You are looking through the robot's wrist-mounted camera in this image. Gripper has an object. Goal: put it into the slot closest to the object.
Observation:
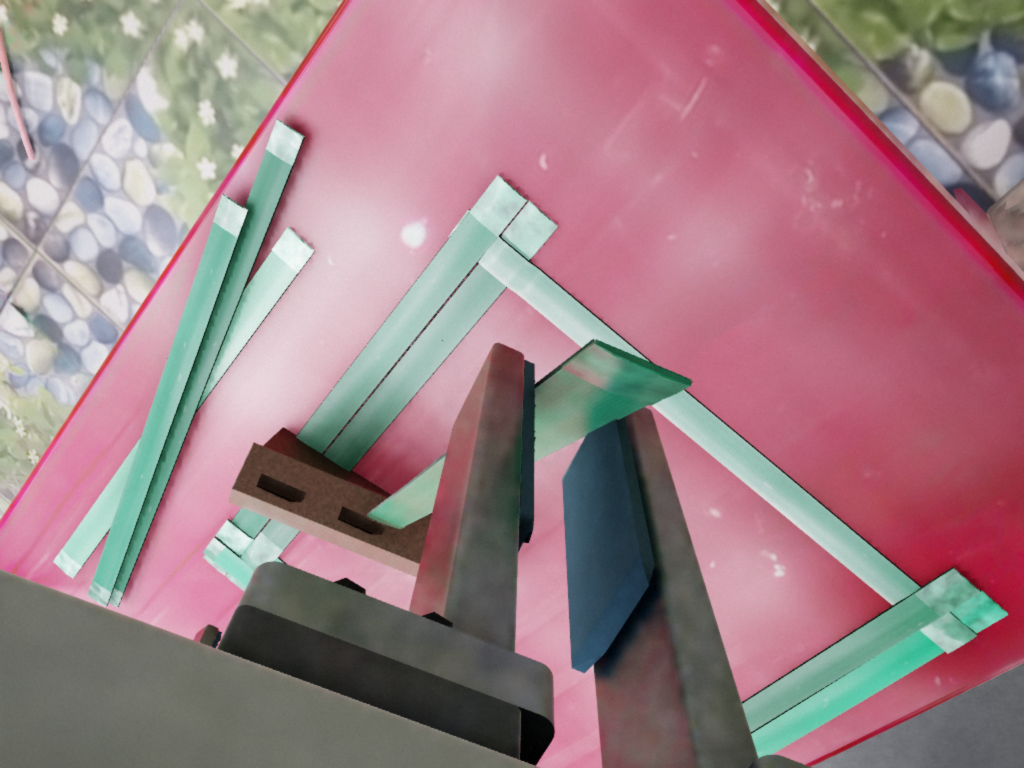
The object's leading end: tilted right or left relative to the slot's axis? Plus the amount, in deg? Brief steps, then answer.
Leading end at (383,522)
50 mm back along its center line: (400,511)
If it were straight, that would be at (409,504)
The difference has a component of 8.1 px left
At about 2.6 px/mm, that's 8.1 / 2.6 = 3.1 mm
Its back end leans asin(3.1 / 50) = 4° that way, so its leading end points right
Answer: right, 4°
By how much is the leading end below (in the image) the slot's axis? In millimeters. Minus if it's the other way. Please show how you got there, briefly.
Leading end at (383,522), slot at (361,522)
Gap along the axis ≈ 6.6 mm
Pushed straight in, it lands at (380,524)
Its miss has a component of 0.7 px down in the image
Scale that way ≈ 2.3 px/mm
Offset = 0.7 / 2.3 = 0.3 mm
Answer: 0.3
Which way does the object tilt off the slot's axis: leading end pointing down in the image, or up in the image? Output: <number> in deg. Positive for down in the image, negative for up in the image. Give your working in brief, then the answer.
Leading end at (383,522)
50 mm back along its center line: (400,511)
If it were straight, that would be at (409,504)
The difference has a component of 8.0 px down in the image
At about 2.63 px/mm, that's 8.0 / 2.63 = 3.0 mm
Its back end leans asin(3.0 / 50) = 3° that way, so its leading end points up in the image
Answer: -3
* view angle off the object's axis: 9°
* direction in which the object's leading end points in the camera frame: [-0.26, 0.22, 0.94]
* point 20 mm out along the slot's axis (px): (370,516)
